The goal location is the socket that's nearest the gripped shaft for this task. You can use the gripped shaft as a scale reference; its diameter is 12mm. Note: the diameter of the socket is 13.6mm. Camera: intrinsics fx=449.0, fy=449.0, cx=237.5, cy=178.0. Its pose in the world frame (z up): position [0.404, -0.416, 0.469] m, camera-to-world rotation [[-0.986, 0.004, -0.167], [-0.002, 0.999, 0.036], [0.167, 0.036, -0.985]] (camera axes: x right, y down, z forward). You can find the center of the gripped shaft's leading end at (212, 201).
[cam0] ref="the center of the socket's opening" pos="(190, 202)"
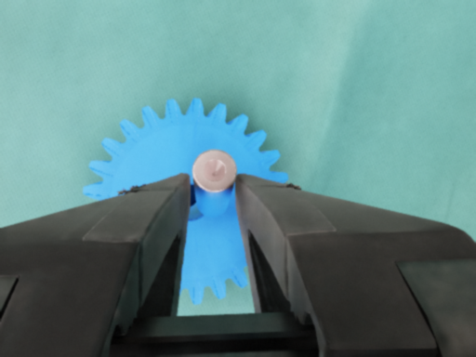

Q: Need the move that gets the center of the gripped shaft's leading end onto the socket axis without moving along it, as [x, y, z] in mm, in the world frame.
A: [7.6, 0.9, 0.0]
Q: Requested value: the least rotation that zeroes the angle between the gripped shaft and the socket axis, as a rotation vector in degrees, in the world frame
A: [-15, -5, 0]
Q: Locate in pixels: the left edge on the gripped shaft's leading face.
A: (196, 201)
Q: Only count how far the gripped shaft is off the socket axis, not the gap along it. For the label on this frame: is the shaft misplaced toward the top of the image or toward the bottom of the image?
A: Top
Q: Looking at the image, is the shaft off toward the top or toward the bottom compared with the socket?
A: It's off toward the top of the image.
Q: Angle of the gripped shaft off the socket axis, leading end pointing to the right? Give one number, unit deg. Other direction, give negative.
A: +5.4
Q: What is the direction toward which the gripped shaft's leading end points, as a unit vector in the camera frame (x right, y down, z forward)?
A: [-0.07, 0.22, 0.97]
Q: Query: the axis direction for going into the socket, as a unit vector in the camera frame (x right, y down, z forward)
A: [-0.17, -0.04, 0.99]
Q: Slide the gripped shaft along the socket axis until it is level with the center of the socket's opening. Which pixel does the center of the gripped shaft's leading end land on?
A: (210, 199)
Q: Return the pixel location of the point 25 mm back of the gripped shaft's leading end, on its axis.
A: (213, 188)
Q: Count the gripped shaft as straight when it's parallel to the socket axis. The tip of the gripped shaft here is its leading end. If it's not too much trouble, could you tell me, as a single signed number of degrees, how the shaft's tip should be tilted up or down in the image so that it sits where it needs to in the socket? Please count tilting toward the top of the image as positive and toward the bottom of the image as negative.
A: +14.5°
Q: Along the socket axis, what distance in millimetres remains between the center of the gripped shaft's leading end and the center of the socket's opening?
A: Hard to tell when looking along the axis: about 0 to 12 mm. A look from the side would settle it.
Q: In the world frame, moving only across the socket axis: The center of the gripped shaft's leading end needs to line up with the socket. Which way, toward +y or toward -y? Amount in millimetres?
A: 0.9 mm +y
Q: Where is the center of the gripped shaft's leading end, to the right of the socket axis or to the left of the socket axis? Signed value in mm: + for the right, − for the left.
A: +7.6
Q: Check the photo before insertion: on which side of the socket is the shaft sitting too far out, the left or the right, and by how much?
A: The right, 7.6 mm
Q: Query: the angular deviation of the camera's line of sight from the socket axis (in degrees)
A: 6.2
